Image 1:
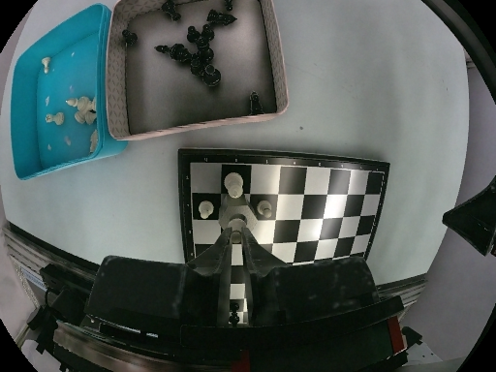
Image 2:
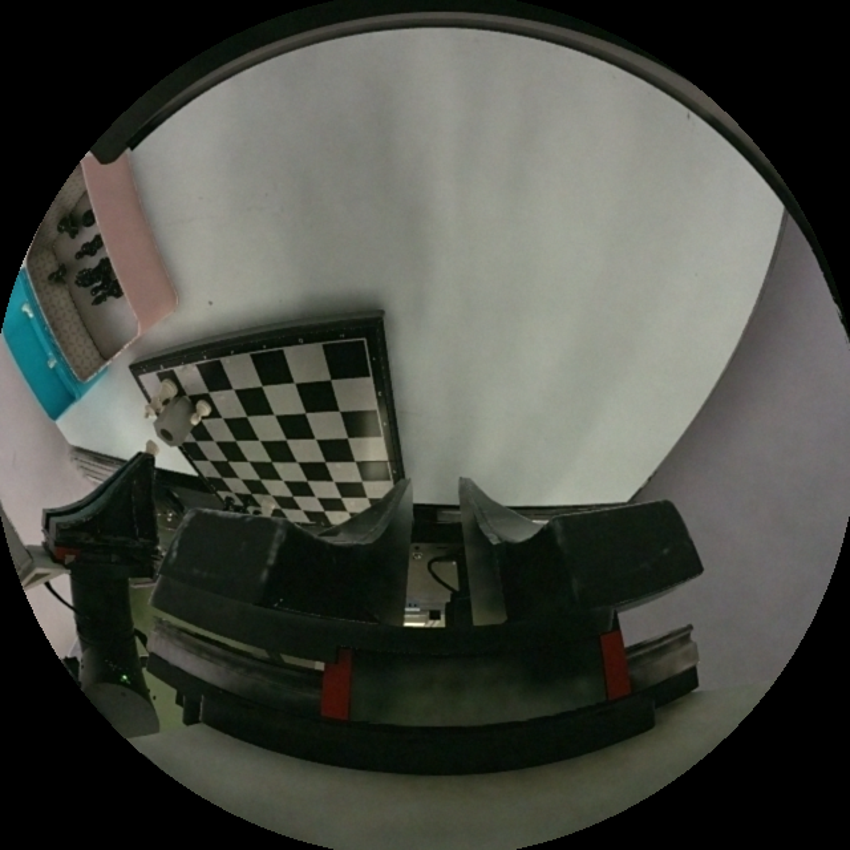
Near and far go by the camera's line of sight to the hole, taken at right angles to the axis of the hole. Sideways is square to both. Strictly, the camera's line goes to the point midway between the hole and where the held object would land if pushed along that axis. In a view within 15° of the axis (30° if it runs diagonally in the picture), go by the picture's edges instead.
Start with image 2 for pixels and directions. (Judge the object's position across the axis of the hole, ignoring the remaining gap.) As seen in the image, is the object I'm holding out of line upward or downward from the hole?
upward
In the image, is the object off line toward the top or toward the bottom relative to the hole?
Toward the top
